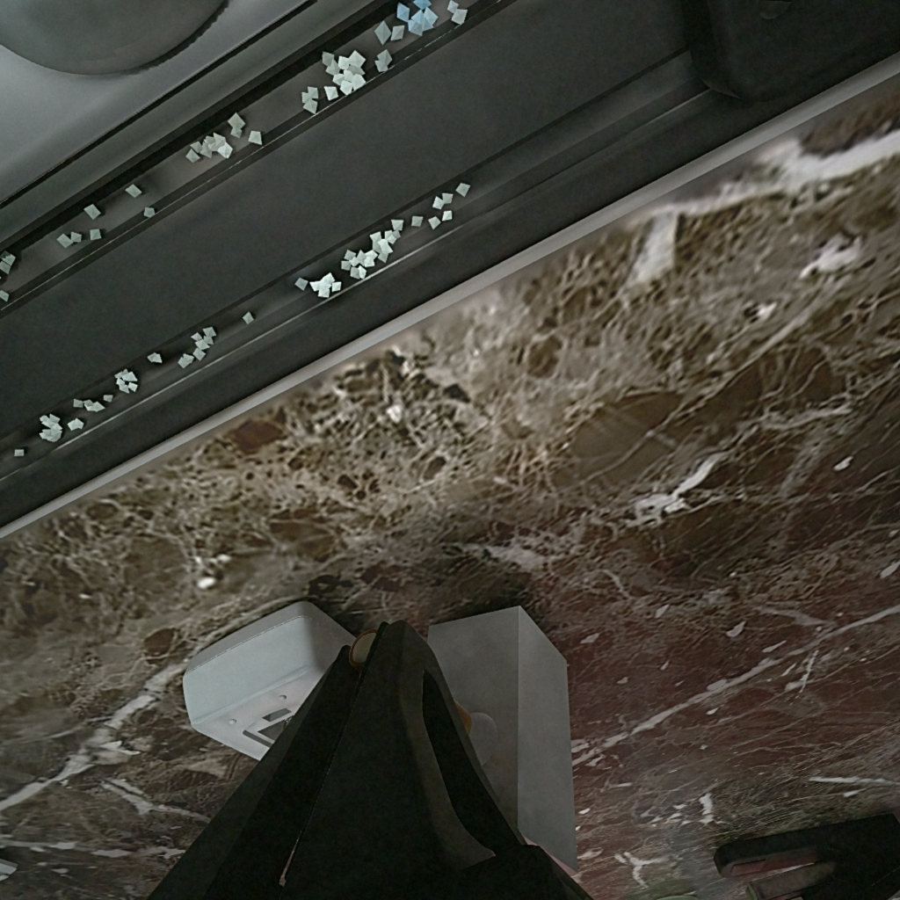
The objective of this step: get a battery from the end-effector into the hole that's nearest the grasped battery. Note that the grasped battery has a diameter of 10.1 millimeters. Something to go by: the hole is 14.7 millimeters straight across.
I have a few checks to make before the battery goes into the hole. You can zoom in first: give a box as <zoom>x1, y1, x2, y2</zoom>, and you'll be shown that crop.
<zoom>420, 670, 540, 790</zoom>
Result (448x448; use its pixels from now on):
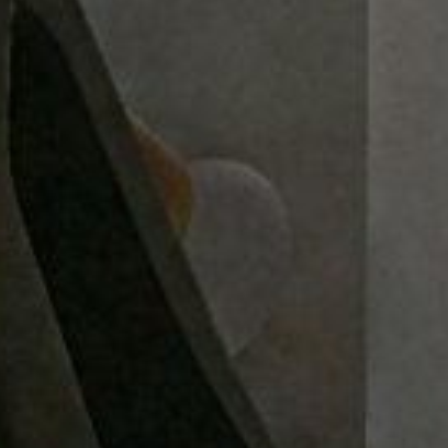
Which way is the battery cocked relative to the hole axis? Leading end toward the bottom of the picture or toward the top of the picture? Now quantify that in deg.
Down, 1.8 degrees
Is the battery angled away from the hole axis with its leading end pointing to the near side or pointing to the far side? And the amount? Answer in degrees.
Near side, 2.7 degrees
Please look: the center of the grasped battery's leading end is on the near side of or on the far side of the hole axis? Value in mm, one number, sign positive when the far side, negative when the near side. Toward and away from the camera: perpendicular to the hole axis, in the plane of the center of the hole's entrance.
4.2
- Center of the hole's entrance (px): [198, 262]
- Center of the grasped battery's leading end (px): [144, 224]
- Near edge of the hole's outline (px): [269, 318]
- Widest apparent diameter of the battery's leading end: 145 px
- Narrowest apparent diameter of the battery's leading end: 108 px
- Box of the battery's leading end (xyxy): [85, 157, 204, 294]
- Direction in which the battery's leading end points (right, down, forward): [0.51, 0.69, 0.52]
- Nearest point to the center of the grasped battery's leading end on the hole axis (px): [185, 251]
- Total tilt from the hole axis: 3.2 degrees
